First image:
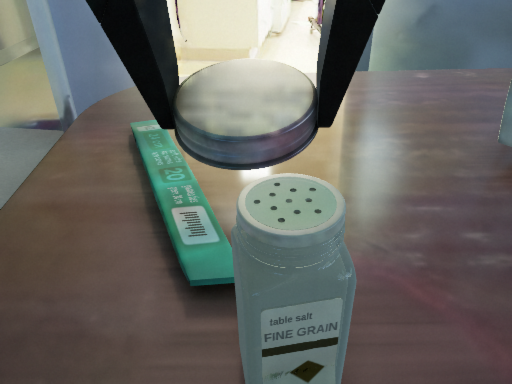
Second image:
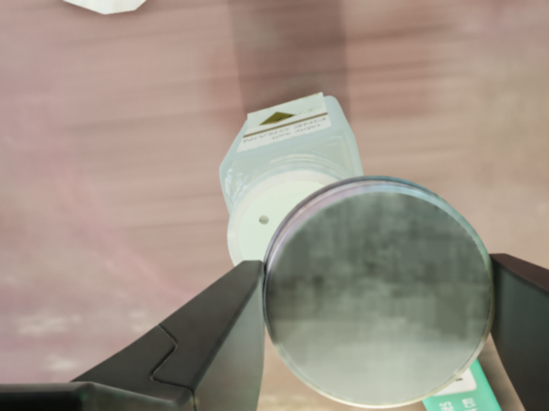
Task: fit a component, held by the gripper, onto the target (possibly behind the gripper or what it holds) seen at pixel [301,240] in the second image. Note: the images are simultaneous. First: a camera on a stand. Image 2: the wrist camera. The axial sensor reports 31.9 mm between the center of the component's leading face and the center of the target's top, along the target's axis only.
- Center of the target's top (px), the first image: [289, 201]
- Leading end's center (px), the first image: [246, 122]
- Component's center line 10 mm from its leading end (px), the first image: [244, 95]
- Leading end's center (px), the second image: [371, 285]
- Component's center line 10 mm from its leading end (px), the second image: [378, 299]
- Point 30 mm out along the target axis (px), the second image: [301, 296]
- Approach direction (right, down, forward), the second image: [0.05, -0.33, 0.94]
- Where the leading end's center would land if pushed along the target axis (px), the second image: [355, 227]
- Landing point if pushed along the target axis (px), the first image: [249, 205]

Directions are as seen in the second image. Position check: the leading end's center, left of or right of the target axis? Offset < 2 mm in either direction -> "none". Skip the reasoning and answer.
Right

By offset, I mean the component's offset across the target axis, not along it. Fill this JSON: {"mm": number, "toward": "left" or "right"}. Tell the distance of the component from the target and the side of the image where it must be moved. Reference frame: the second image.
{"mm": 14.4, "toward": "left"}

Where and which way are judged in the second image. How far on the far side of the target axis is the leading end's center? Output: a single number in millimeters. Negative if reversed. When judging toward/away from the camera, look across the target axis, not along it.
-1.8

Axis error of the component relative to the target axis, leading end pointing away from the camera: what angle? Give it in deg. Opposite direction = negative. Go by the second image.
12

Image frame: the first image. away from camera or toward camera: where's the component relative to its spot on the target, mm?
toward camera, 2.8 mm

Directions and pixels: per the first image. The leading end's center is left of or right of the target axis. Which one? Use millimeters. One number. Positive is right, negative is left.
-14.2
